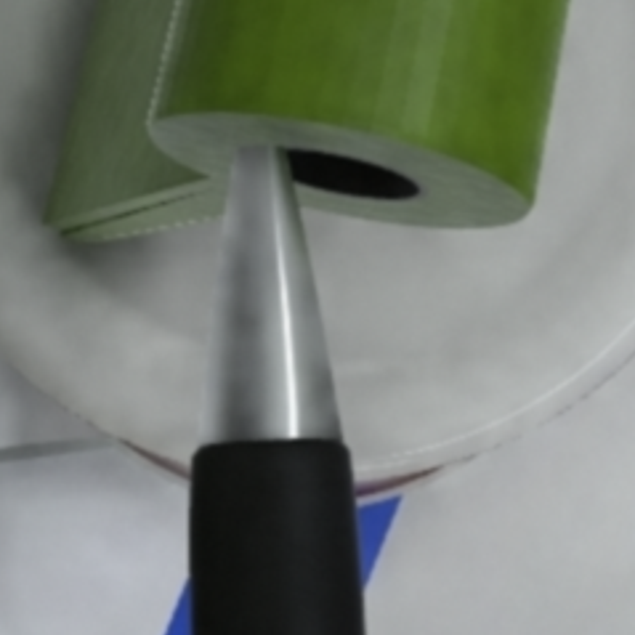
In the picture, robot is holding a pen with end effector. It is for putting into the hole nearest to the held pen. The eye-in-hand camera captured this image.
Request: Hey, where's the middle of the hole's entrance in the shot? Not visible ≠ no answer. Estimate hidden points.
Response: [337, 174]

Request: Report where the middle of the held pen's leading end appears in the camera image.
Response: [260, 150]

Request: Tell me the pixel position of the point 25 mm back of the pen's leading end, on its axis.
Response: [275, 544]

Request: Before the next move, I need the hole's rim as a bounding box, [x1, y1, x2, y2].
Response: [256, 149, 419, 198]

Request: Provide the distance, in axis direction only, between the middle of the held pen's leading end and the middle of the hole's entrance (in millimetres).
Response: 1.5 mm

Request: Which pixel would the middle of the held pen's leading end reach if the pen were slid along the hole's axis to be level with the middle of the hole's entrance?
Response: [264, 128]

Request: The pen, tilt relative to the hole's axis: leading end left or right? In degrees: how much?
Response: Left, 14°

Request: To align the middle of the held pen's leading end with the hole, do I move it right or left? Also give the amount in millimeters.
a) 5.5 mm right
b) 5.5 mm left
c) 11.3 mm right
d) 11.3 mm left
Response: a

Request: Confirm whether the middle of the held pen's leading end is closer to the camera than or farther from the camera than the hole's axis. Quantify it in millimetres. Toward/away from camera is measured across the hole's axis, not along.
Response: Closer, 8.9 mm

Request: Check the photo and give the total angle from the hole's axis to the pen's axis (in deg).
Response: 14°

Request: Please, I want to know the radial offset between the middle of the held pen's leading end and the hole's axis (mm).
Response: 10.5 mm
